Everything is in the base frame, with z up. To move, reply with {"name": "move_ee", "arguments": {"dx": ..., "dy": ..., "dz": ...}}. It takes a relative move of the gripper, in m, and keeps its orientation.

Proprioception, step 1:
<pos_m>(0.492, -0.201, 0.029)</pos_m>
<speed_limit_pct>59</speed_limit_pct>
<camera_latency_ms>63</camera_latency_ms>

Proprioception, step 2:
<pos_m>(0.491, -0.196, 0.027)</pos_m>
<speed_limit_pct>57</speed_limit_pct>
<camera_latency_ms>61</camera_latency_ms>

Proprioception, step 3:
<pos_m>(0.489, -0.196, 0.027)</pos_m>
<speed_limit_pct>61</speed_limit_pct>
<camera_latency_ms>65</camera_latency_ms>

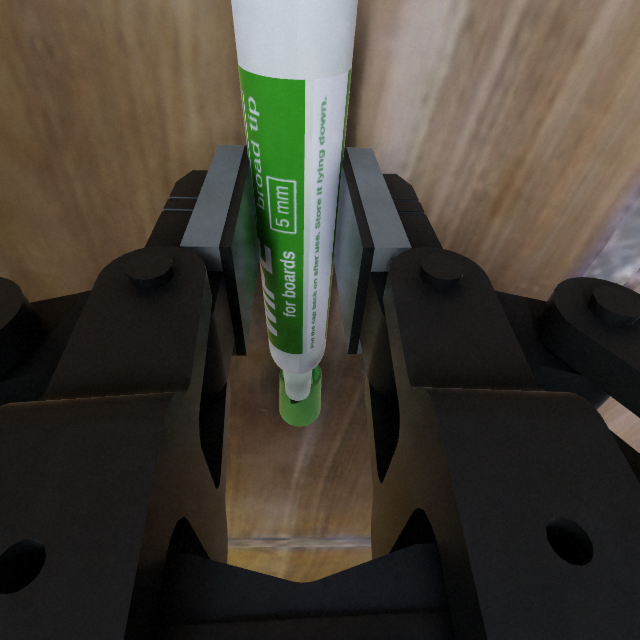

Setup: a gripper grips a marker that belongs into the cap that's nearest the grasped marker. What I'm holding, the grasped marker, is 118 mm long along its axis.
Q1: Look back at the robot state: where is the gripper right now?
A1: (0.489, -0.196, 0.027)
